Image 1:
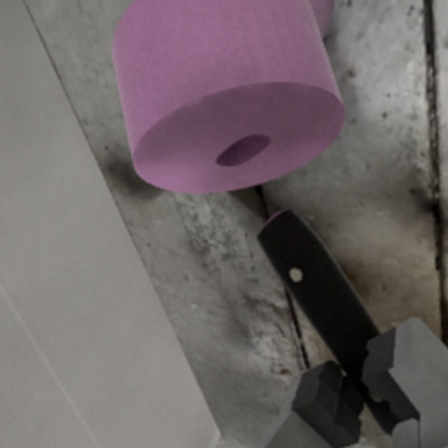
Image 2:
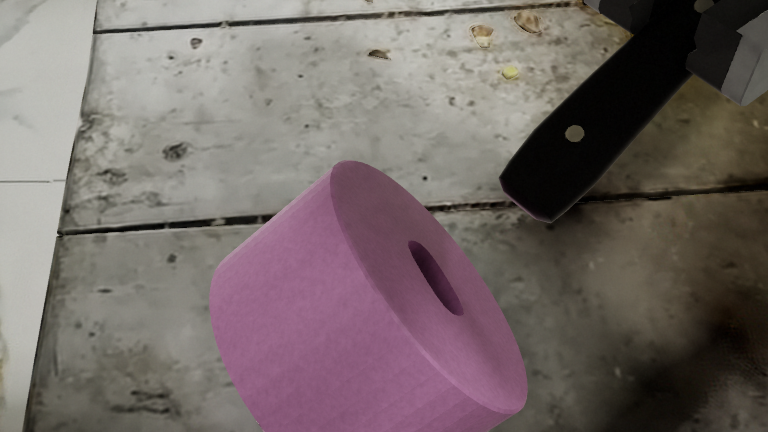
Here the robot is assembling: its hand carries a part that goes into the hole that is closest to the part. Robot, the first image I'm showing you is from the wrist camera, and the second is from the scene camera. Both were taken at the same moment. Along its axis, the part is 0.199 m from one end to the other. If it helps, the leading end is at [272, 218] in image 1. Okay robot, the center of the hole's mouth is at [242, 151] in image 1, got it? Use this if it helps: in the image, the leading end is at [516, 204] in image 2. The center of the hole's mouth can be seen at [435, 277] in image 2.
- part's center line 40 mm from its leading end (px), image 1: [343, 327]
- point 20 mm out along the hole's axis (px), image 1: [257, 207]
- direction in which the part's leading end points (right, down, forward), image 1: [-0.53, -0.83, 0.19]
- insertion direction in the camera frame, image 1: [-0.25, -0.95, 0.21]
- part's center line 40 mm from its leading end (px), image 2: [642, 80]
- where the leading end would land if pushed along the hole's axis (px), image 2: [432, 266]
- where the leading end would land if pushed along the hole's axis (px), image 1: [253, 147]
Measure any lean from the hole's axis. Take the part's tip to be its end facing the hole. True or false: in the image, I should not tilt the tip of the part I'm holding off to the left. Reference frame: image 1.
True
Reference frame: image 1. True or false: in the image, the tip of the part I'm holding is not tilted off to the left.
False
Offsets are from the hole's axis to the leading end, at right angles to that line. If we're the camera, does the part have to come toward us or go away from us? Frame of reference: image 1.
away from us
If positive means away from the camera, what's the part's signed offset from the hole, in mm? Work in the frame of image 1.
-0.7 mm
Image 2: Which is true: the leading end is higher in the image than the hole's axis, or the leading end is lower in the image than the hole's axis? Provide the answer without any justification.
higher
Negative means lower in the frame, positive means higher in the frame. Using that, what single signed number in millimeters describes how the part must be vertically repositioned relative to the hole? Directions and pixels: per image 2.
-2.5 mm
